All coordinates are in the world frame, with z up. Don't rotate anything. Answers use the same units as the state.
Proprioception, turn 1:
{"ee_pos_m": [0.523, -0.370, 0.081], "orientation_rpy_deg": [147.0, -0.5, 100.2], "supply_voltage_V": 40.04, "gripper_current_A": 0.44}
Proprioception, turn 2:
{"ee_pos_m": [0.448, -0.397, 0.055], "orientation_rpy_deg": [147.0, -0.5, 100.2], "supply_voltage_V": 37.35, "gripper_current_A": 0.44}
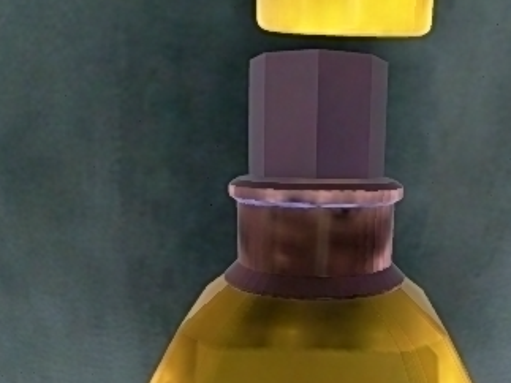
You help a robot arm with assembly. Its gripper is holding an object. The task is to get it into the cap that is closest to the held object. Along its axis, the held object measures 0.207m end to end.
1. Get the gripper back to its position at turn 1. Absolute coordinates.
[0.523, -0.370, 0.081]
